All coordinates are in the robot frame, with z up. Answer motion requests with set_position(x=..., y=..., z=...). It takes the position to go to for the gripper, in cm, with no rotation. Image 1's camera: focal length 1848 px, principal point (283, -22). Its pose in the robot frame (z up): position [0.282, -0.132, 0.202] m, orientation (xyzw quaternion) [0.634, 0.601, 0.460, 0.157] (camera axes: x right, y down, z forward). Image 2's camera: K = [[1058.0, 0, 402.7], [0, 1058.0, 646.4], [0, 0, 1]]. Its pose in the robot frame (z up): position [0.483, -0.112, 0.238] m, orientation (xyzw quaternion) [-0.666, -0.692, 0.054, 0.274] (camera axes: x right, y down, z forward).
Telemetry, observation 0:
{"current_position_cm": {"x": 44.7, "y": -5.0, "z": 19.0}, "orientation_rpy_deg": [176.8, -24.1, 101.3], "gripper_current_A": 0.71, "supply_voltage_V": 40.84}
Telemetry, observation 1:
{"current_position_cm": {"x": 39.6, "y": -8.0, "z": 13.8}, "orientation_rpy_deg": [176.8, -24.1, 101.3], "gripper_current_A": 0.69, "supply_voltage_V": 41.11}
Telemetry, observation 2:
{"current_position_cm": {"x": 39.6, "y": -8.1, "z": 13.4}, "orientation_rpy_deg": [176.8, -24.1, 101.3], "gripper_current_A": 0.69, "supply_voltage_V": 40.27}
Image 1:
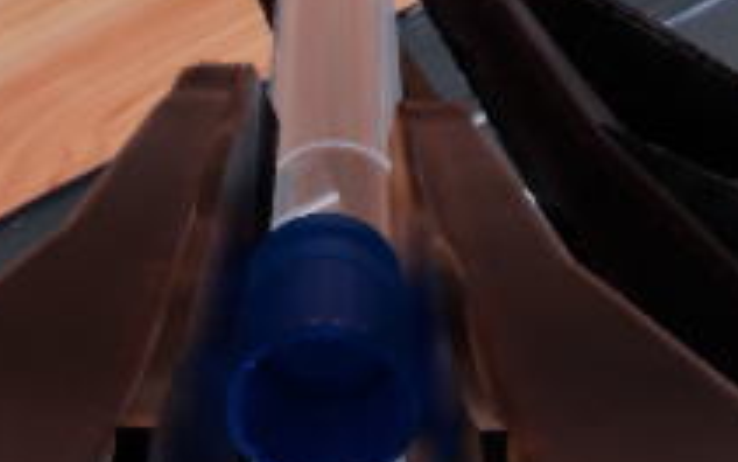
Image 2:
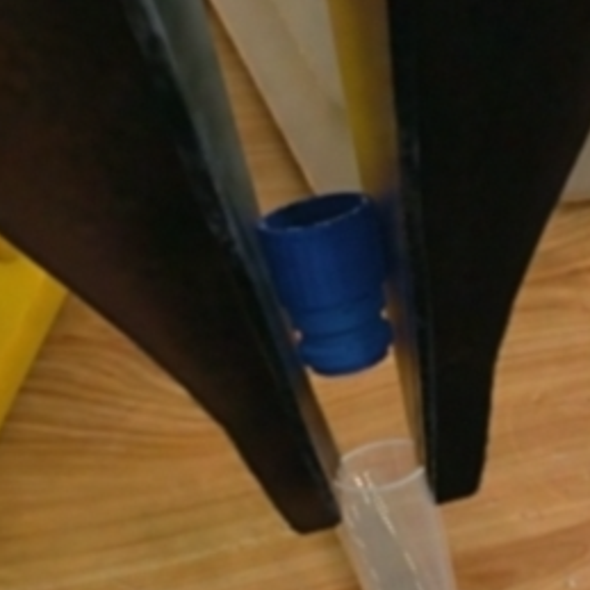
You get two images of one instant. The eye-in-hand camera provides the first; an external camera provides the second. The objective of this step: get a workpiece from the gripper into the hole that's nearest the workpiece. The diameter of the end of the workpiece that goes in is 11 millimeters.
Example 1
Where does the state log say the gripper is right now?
{"x": 39.6, "y": -8.1, "z": 13.4}
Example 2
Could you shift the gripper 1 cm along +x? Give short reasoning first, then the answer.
Now at {"x": 39.6, "y": -8.1, "z": 13.4}
Move by {"x": 1.0, "y": 0.0, "z": 0.0}
x: 39.6 + 1.0 = 40.6
y: -8.1 + 0.0 = -8.1
z: 13.4 + 0.0 = 13.4
So: set_position(x=40.6, y=-8.1, z=13.4)
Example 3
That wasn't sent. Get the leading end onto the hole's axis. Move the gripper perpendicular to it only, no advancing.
set_position(x=39.8, y=-8.1, z=13.5)
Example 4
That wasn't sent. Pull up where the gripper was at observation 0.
{"x": 44.7, "y": -5.0, "z": 19.0}
